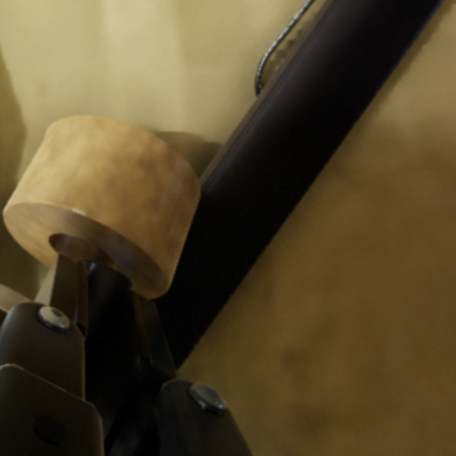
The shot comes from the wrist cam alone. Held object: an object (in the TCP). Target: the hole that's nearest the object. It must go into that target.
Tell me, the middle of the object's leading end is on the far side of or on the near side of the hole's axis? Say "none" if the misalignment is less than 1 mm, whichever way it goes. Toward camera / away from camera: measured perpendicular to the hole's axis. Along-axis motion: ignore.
near side
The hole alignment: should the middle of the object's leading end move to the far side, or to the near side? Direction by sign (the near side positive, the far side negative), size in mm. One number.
-3.1
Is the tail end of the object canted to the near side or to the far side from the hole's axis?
far side
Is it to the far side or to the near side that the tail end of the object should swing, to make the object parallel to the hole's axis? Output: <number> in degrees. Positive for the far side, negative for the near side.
-7
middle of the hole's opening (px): (81, 254)
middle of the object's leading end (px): (106, 269)
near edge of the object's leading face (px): (110, 262)
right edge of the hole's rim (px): (116, 270)
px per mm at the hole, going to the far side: 1.5
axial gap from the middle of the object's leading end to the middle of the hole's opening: 1.9 mm
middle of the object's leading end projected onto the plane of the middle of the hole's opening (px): (109, 262)
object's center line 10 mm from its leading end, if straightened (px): (90, 308)
